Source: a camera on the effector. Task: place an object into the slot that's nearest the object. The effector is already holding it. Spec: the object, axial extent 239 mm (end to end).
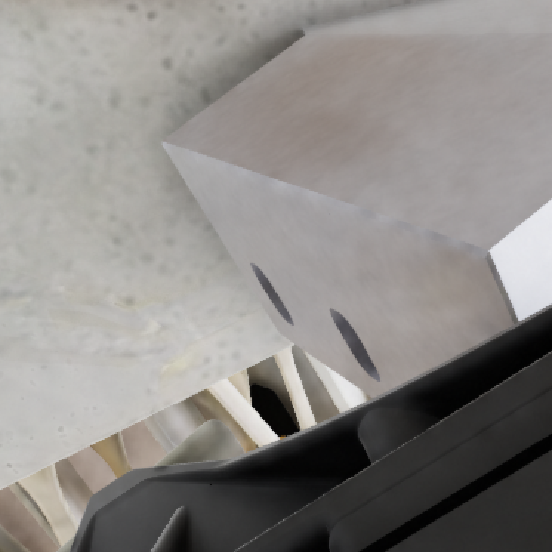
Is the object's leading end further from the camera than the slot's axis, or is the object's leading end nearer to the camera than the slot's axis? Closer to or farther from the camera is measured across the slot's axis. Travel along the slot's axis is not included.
Nearer

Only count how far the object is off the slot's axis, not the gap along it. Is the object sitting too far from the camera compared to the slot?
No

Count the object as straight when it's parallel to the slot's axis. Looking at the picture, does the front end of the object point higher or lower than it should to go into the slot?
higher

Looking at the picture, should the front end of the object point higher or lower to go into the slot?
lower

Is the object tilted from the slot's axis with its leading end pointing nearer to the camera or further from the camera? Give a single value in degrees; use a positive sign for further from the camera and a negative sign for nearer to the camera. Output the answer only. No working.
8

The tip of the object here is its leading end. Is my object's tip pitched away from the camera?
Yes.
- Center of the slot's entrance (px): (355, 345)
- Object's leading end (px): (237, 443)
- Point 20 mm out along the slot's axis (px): (288, 400)
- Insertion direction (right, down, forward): [0.78, -0.61, 0.14]
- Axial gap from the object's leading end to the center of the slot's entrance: 35.4 mm
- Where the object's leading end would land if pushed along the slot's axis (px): (362, 341)
